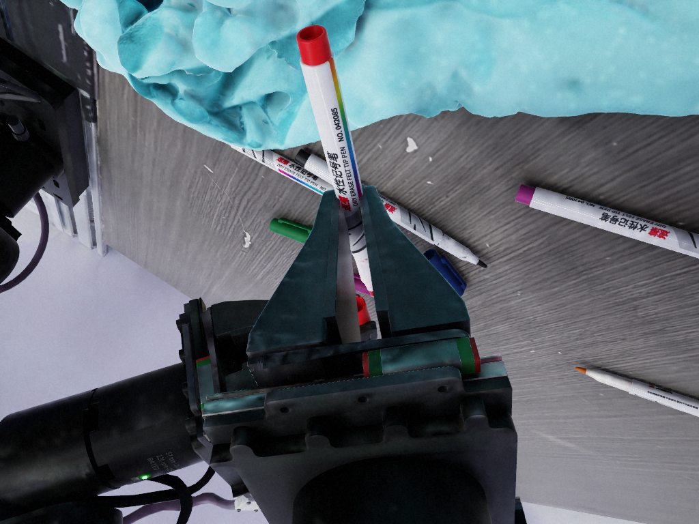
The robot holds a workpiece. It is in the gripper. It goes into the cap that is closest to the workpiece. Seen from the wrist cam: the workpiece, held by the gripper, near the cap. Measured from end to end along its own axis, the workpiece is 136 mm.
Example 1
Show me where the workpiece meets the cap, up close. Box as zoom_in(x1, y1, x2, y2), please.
zoom_in(320, 240, 420, 340)
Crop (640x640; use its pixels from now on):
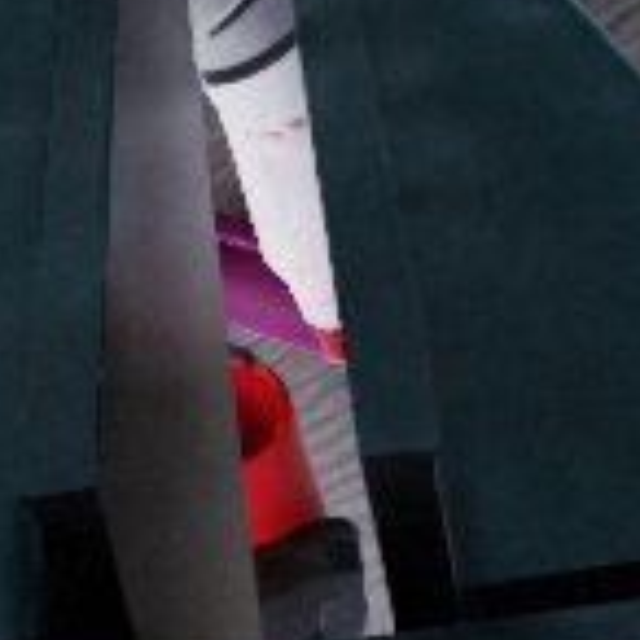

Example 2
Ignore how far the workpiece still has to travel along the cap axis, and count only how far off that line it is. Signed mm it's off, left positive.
-10.1 mm

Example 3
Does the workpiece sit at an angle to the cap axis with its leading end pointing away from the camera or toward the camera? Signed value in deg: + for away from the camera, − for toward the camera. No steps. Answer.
0.4
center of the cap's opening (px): (223, 413)
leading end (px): (344, 357)
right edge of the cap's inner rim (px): (280, 397)
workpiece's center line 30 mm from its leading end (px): (288, 121)
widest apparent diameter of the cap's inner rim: 117 px
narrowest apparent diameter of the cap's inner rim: 97 px
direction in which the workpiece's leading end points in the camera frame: [0.16, 0.59, 0.79]

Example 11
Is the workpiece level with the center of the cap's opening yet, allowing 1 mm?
no
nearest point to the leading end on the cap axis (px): (210, 370)
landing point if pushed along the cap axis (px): (354, 400)
